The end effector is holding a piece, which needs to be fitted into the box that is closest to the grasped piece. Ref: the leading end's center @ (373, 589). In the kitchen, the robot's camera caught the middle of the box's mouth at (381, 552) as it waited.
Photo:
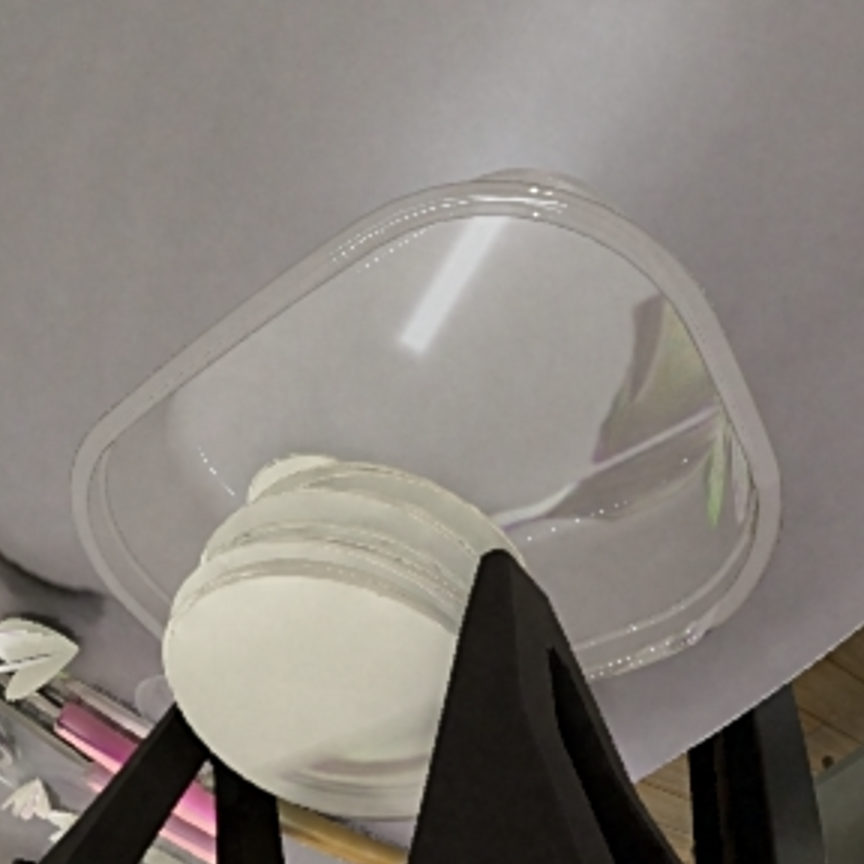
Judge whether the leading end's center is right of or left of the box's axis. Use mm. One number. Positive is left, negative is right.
-0.7
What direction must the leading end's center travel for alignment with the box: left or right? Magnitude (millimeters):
0.7 mm left
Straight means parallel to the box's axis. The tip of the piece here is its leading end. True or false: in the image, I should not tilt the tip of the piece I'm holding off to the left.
False
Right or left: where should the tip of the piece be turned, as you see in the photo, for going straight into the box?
left
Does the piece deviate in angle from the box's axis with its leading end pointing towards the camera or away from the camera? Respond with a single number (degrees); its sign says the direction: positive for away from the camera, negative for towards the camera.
5.3
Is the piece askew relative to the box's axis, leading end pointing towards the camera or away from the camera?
away
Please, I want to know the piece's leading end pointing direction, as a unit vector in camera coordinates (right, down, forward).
[0.17, -0.53, 0.83]
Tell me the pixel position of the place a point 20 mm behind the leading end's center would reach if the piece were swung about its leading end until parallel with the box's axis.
(344, 677)
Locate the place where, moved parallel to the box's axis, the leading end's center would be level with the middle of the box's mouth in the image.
(384, 556)
